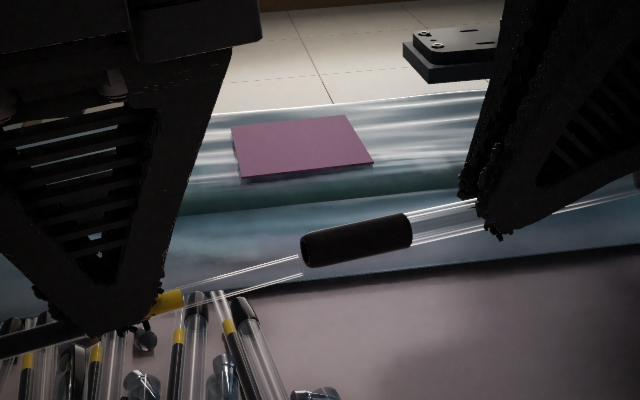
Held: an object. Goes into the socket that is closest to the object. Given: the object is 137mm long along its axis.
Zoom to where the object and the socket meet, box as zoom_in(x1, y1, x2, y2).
zoom_in(160, 190, 330, 360)
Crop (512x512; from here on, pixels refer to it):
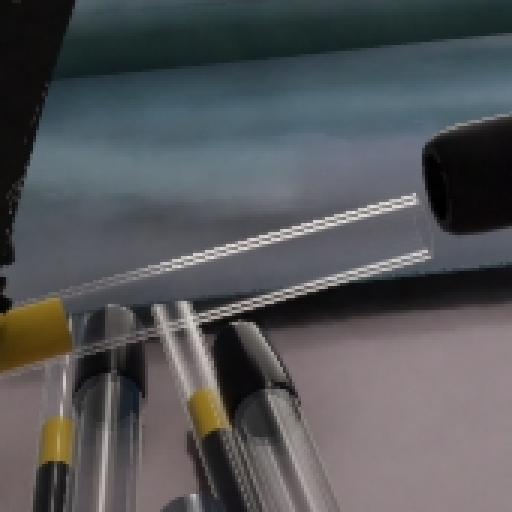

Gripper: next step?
Shift the object 3 mm up in the image. Then push it straight in.

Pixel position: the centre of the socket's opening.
(438, 186)

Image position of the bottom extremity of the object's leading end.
(431, 257)

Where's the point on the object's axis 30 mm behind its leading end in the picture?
(77, 321)

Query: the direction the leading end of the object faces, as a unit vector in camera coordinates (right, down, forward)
[0.93, -0.24, 0.27]

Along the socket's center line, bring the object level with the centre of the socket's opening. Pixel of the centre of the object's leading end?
(448, 218)

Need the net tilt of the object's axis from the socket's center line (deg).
0.4°
